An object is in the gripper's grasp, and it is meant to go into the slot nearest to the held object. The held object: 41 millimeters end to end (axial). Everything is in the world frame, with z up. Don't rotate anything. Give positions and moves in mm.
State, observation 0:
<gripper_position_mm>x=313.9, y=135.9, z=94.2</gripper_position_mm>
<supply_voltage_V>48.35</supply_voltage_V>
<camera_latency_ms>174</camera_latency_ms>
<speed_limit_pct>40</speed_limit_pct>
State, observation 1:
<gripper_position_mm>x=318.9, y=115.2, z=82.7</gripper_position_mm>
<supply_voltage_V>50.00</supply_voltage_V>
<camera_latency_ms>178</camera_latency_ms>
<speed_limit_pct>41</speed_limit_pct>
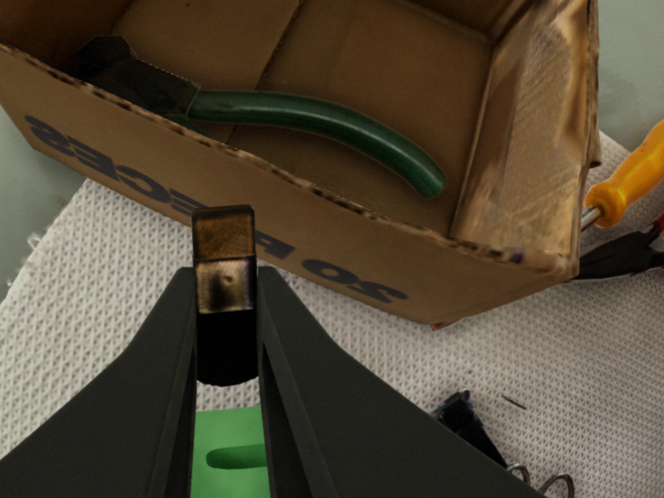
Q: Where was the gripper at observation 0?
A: x=313.9, y=135.9, z=94.2

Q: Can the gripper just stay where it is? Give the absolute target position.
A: x=318.9, y=115.2, z=82.7
